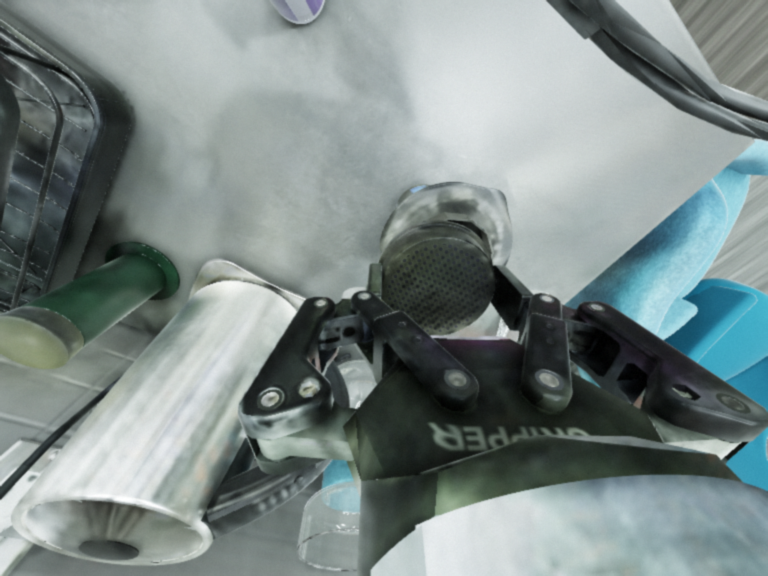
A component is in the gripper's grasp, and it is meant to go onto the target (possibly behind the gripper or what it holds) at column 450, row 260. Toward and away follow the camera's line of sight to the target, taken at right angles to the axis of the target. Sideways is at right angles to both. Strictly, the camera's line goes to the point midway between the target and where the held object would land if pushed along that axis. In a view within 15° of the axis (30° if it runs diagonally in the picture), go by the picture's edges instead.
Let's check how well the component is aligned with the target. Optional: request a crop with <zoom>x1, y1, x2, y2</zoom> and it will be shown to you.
<zoom>310, 140, 560, 390</zoom>
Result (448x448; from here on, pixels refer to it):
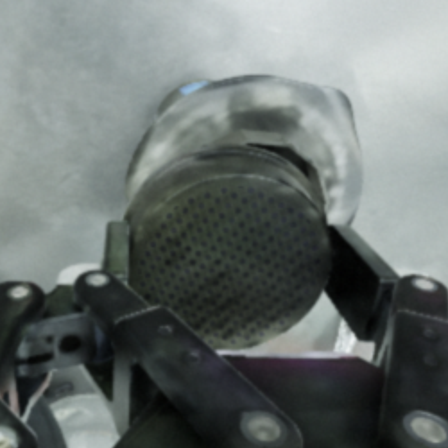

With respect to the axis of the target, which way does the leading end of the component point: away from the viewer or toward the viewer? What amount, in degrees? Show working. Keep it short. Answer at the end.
Leading end at [219, 246]
10 mm back along its center line: [224, 260]
If it were straight, that would be at [225, 260]
The difference has a component of 0.5 px toward the viewer
At about 2.49 px/mm, that's 0.5 / 2.49 = 0.2 mm
Its tail end leans asin(0.2 / 10) = 1° that way, so its leading end points away from the viewer
Answer: 1 deg away

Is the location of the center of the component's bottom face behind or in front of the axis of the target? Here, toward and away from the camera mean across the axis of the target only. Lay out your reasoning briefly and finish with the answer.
Leading end at [219, 246], target at [251, 215]
Gap along the axis ≈ 27.3 mm
Pushed straight on, it lands at [206, 215]
Its miss has a component of 20.5 px toward the viewer
Scale that way ≈ 2.16 px/mm
Offset = 20.5 / 2.16 = 9.5 mm
Answer: In front
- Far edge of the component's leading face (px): [259, 319]
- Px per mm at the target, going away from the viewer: 2.1
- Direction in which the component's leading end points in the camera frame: [-0.01, -0.50, 0.87]
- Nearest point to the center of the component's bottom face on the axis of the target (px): [270, 246]
